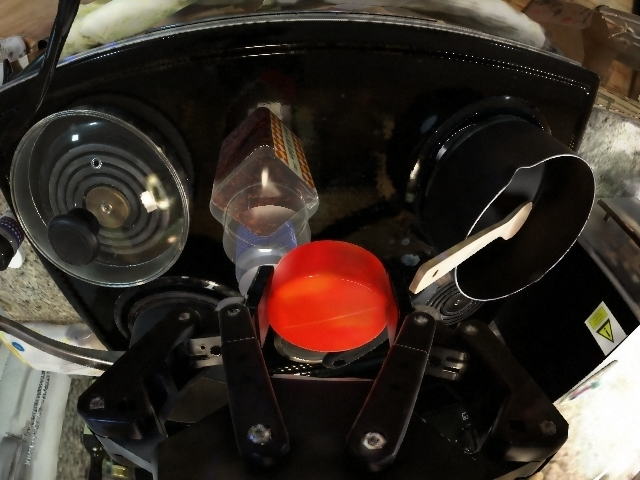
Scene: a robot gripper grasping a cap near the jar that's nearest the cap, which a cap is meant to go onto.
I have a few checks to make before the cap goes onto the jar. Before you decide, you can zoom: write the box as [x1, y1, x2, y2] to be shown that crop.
[150, 110, 480, 440]
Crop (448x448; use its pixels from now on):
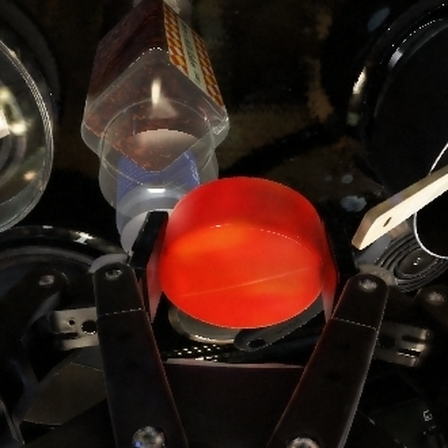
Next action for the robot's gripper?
Swing the cap's rear end 14 degrees right and 6 degrees away from the camera, pivoting on its leading end. Move the cap 28.4 mm left and 2.8 mm toward the camera. Then guide it straight on.
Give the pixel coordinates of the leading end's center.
[244, 236]
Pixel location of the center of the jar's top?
[159, 179]
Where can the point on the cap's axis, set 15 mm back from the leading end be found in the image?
[242, 267]
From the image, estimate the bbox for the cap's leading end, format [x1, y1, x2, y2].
[167, 175, 321, 284]
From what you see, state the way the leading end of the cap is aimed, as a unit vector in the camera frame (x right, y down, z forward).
[0.06, -0.60, 0.80]
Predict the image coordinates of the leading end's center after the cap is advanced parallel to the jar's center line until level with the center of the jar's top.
[226, 172]
